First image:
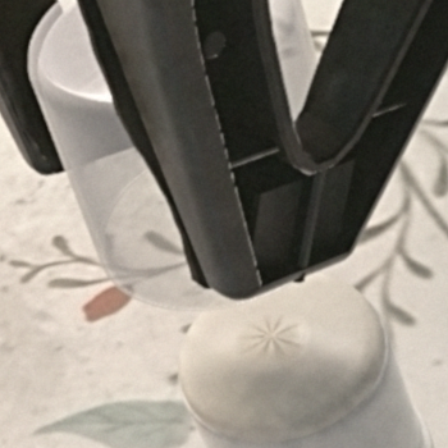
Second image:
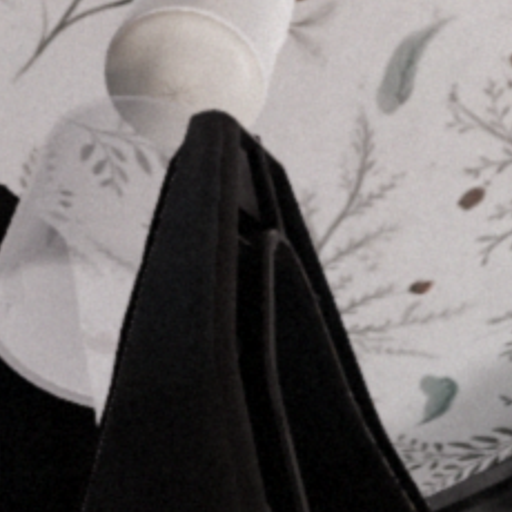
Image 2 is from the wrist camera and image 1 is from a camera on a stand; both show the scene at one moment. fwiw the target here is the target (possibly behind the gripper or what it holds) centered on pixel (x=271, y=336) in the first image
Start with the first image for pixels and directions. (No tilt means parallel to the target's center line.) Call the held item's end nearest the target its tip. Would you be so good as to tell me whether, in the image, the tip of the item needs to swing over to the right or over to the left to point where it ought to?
It needs to swing 3° over to the right.
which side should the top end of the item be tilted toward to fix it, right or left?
left
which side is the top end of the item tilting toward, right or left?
right
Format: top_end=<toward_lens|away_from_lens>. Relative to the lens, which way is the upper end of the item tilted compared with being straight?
top_end=away_from_lens
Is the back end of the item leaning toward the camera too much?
No
